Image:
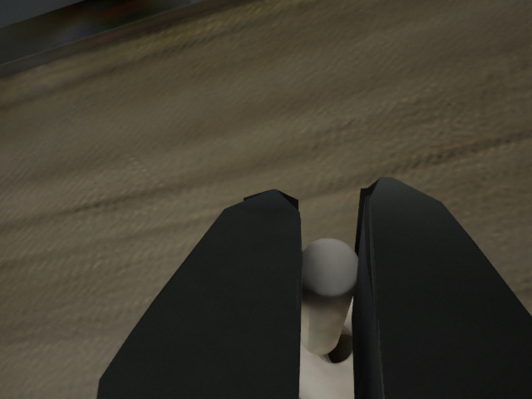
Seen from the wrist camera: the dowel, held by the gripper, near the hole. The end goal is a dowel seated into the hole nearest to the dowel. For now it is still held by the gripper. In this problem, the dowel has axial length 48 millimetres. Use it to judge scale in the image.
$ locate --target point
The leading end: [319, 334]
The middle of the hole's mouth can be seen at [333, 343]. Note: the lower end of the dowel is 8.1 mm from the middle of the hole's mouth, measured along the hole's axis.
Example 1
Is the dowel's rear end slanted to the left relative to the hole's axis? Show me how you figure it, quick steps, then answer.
Leading end at [319, 334]
30 mm back along its center line: [324, 299]
If it were straight, that would be at [288, 310]
The difference has a component of 35.5 px to the right
At about 5.45 px/mm, that's 35.5 / 5.45 = 6.5 mm
Its rear end leans asin(6.5 / 30) = 13° that way, so its leading end points to the left
Answer: No

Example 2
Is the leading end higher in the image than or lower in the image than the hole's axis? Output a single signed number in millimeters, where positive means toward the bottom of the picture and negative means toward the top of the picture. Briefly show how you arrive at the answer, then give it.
Leading end at [319, 334], hole at [333, 343]
Gap along the axis ≈ 8.1 mm
Pushed straight in, it lands at [325, 339]
Its miss has a component of 3.9 px toward the top of the picture
Scale that way ≈ 4.18 px/mm
Offset = 3.9 / 4.18 = 0.9 mm
Answer: -0.9

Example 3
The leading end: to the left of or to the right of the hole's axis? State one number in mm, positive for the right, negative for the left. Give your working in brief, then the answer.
Leading end at [319, 334], hole at [333, 343]
Gap along the axis ≈ 8.1 mm
Pushed straight in, it lands at [325, 339]
Its miss has a component of 8.6 px to the left
Scale that way ≈ 4.02 px/mm
Offset = 8.6 / 4.02 = 2.1 mm
Answer: -2.1

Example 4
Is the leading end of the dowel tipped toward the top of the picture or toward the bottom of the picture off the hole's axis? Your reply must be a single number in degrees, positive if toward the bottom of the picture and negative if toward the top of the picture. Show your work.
Leading end at [319, 334]
30 mm back along its center line: [324, 299]
If it were straight, that would be at [288, 310]
The difference has a component of 10.2 px toward the top of the picture
At about 5.56 px/mm, that's 10.2 / 5.56 = 1.8 mm
Its rear end leans asin(1.8 / 30) = 3° that way, so its leading end points toward the bottom of the picture
Answer: 3
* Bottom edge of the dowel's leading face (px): [319, 355]
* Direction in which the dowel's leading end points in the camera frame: [0.06, 0.46, 0.89]
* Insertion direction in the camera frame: [0.28, 0.39, 0.88]
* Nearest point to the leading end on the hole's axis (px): [328, 338]
